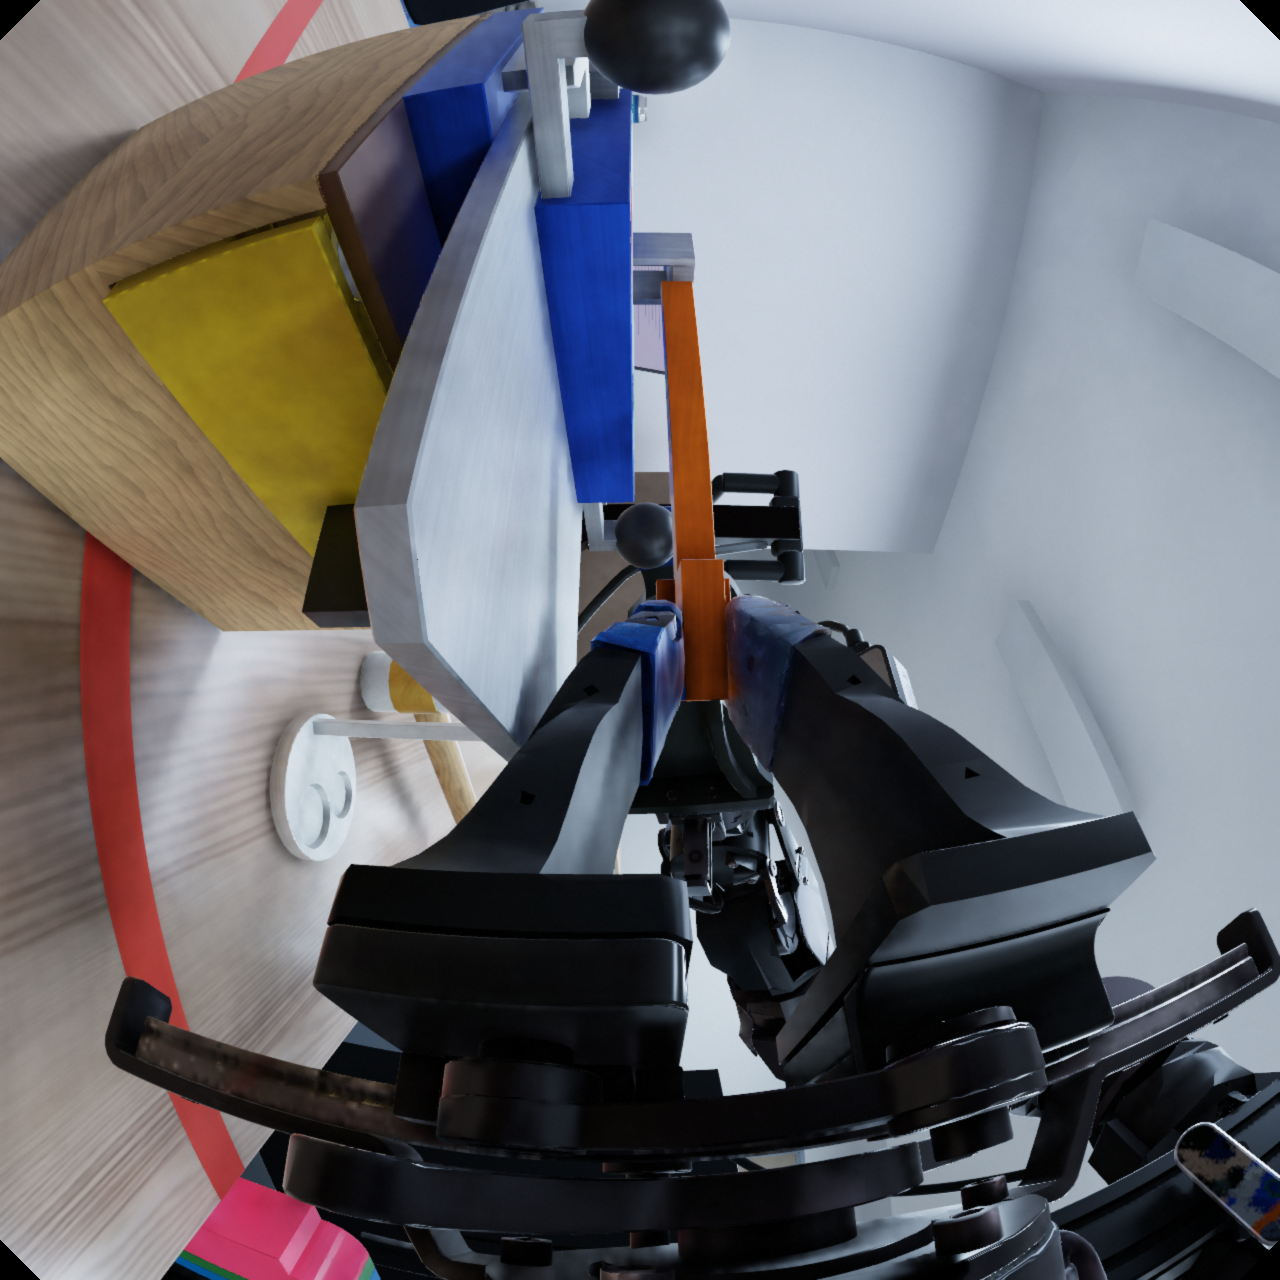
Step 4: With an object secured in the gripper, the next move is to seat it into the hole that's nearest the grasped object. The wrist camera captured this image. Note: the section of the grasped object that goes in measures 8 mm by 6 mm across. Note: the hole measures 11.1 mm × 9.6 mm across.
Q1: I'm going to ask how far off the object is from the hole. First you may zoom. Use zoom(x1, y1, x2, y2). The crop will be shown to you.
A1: zoom(590, 230, 750, 390)
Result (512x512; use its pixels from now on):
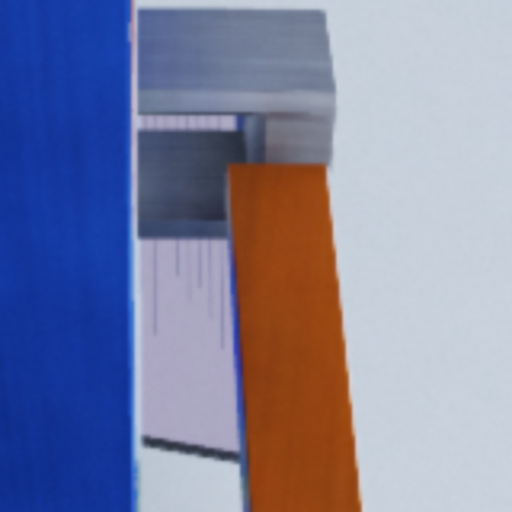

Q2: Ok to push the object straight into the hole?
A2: Not yet. Swing the object's tail end 16 degrees to the near side, pivoting on its leading end. Shift the object 7.3 mm left. Then guide it straight in.
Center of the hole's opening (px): (184, 165)
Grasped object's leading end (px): (275, 179)
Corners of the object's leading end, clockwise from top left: (227, 160), (327, 160), (323, 198), (225, 198)
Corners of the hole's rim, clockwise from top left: (114, 118), (256, 118), (252, 212), (115, 212)
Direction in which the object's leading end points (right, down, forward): [-0.03, -1.00, 0.09]
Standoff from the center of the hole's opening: 3.4 mm
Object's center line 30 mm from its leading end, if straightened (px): (294, 416)
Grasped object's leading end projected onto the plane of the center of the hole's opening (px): (273, 156)
